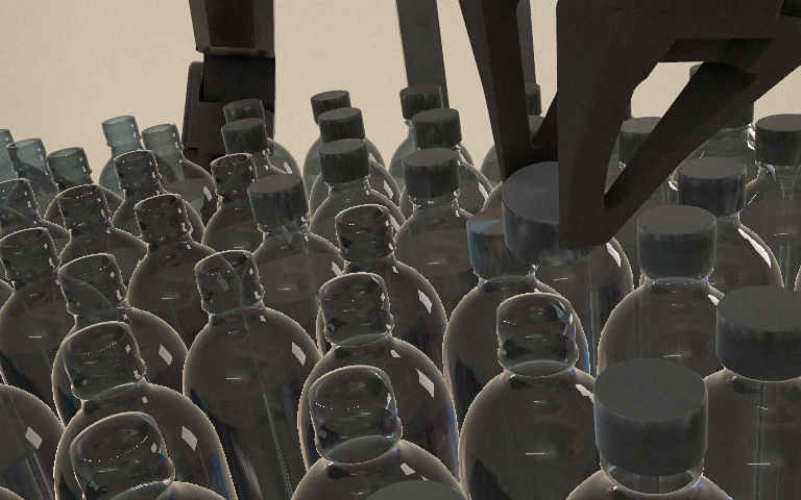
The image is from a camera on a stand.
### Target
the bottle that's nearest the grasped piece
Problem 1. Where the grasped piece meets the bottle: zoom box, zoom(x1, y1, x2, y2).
zoom(400, 80, 690, 370)
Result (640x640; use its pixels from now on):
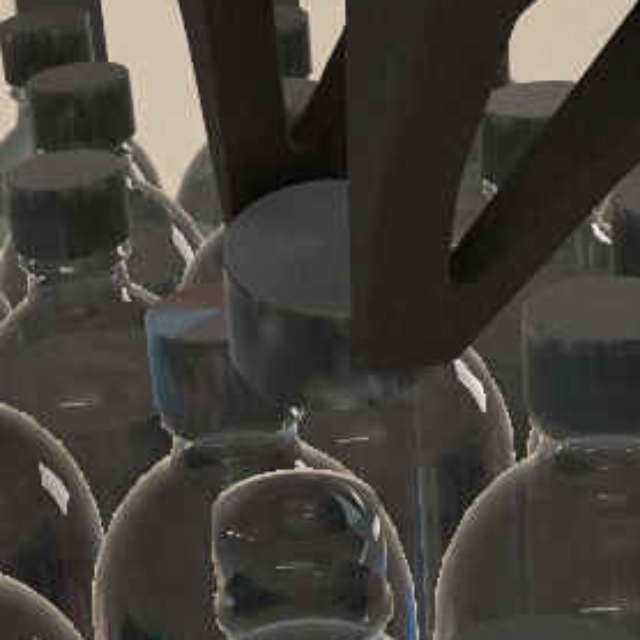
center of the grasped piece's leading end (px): (332, 339)
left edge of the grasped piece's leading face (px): (228, 345)
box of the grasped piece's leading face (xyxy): [228, 273, 437, 411]
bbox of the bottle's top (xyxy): [211, 467, 380, 549]
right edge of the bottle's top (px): (381, 501)
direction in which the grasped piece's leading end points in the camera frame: [0.15, 0.73, 0.66]
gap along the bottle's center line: 29 mm
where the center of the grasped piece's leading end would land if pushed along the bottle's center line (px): (345, 525)

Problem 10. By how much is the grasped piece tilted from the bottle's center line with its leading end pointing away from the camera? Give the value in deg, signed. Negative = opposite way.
+18

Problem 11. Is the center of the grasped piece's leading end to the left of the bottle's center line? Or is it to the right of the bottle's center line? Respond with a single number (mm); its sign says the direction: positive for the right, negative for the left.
+7

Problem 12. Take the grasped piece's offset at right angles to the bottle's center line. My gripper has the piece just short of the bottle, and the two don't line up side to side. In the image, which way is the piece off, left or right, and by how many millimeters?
Right, 7 mm

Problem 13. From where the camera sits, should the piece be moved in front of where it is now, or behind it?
behind

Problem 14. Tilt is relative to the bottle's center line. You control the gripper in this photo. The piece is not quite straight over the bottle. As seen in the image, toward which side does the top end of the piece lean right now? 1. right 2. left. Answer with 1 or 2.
1
